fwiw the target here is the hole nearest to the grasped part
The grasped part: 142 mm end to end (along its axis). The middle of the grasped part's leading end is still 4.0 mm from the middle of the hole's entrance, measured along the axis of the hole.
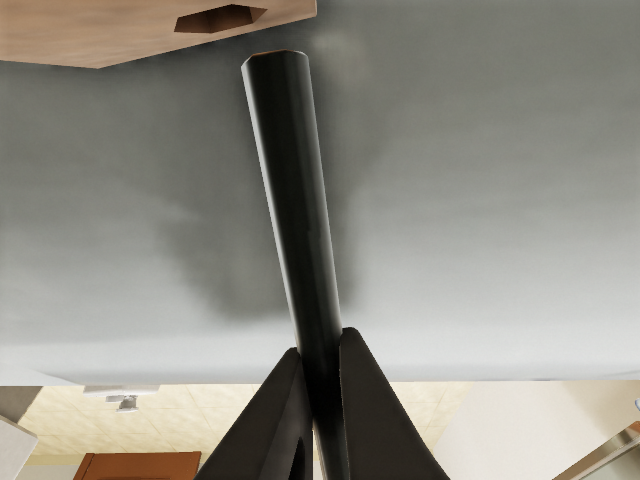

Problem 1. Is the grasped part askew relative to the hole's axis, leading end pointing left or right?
right
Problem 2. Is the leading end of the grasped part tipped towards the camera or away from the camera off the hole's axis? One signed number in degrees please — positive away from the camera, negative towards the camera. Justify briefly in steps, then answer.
Leading end at (273, 56)
50 mm back along its center line: (321, 354)
If it were straight, that would be at (336, 336)
The difference has a component of 13.7 px towards the camera
At about 3.78 px/mm, that's 13.7 / 3.78 = 3.6 mm
Its back end leans asin(3.6 / 50) = 4° that way, so its leading end points away from the camera
Answer: 4
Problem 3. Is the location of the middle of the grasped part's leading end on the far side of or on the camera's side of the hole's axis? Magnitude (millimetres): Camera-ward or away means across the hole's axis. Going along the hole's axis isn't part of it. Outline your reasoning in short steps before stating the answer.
Leading end at (273, 56), hole at (220, 20)
Gap along the axis ≈ 4.0 mm
Pushed straight in, it lands at (265, 19)
Its miss has a component of 7.8 px away from the camera
Scale that way ≈ 2.05 px/mm
Offset = 7.8 / 2.05 = 3.8 mm
Answer: far side, 3.8 mm
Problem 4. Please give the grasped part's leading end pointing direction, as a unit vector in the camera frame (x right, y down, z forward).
[-0.13, -0.92, -0.37]
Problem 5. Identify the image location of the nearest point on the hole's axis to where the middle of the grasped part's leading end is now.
(231, 61)
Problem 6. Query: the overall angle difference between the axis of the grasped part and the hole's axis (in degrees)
6°
